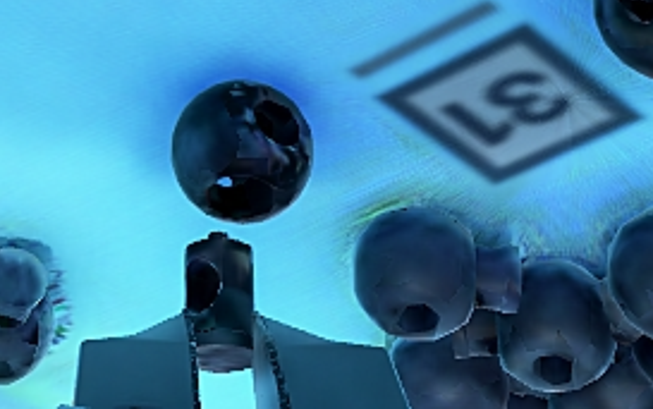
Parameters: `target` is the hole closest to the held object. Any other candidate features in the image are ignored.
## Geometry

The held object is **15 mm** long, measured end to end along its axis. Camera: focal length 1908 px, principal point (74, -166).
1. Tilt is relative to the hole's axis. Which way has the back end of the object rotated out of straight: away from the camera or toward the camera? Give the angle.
Away from the camera, 9°
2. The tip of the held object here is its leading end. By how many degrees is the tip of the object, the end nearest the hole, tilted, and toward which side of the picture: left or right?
2° to the left
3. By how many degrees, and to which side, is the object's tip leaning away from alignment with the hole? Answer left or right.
2 degrees, left
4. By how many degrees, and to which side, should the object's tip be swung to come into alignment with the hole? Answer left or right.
2 degrees, right
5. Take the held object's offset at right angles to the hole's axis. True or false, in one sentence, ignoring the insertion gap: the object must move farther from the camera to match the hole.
True, it must move farther from the camera.
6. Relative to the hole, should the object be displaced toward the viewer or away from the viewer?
Away from the viewer
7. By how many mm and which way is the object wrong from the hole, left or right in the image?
2.7 mm left
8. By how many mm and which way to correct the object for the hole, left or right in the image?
2.7 mm right
